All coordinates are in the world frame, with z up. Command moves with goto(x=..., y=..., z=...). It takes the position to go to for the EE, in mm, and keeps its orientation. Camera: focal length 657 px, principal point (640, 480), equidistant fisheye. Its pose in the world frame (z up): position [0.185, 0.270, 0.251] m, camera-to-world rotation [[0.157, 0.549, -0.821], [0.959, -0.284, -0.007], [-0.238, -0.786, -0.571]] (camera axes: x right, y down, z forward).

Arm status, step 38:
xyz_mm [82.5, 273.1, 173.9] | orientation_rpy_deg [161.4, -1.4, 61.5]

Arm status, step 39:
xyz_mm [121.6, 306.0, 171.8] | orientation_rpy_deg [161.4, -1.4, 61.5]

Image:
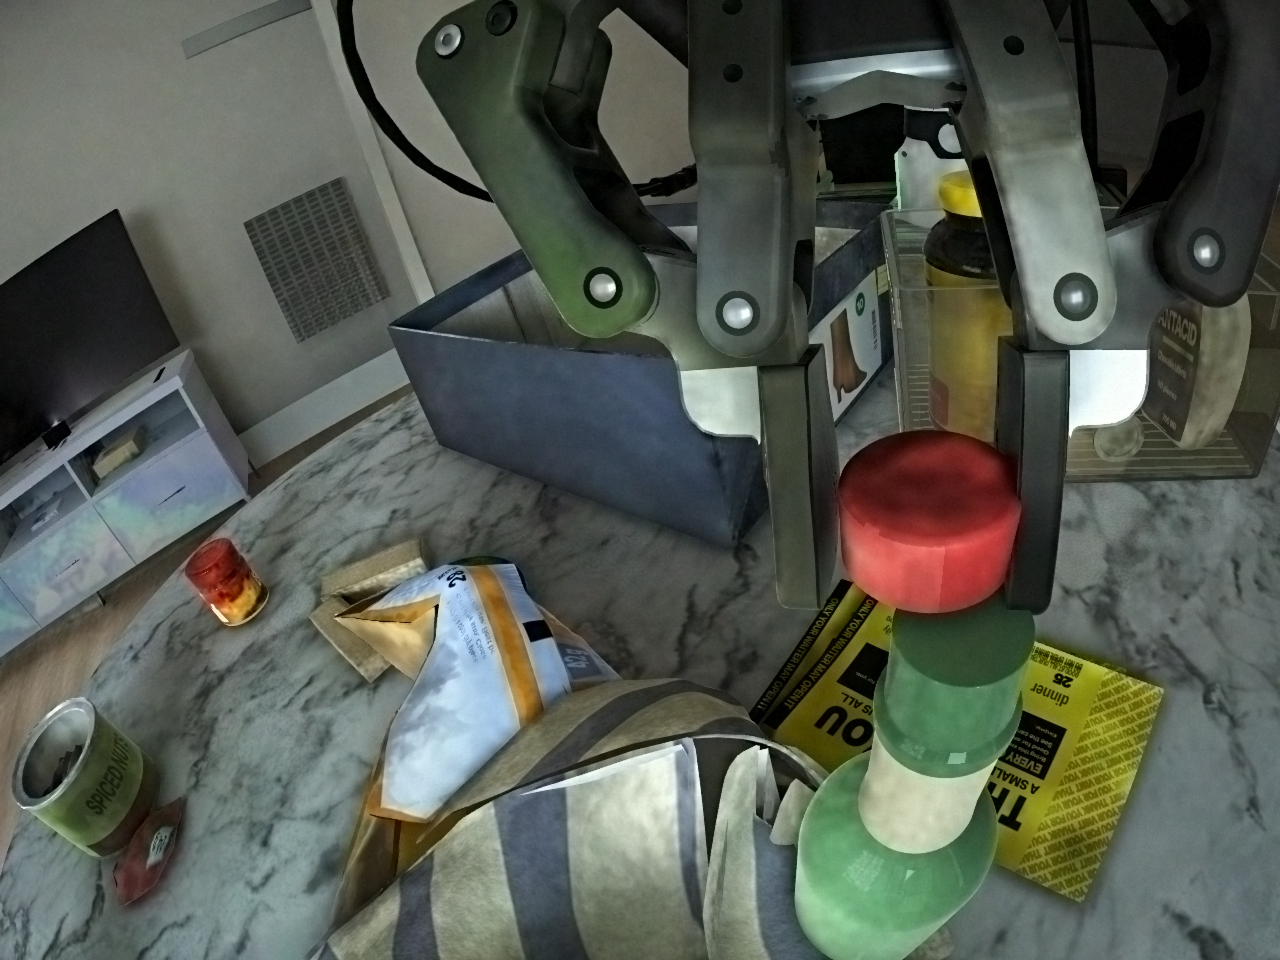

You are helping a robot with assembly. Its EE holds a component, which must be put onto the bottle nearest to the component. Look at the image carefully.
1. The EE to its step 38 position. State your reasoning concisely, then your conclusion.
Now at [121.6, 306.0, 171.8]
Move by [-39.1, -32.9, 2.1]
x: 121.6 - 39.1 = 82.5
y: 306.0 - 32.9 = 273.1
z: 171.8 + 2.1 = 173.9
So: goto(x=82.5, y=273.1, z=173.9)
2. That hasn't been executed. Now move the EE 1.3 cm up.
goto(x=121.6, y=306.0, z=184.8)
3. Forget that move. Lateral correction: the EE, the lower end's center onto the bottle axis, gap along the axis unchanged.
goto(x=135.0, y=305.3, z=171.8)
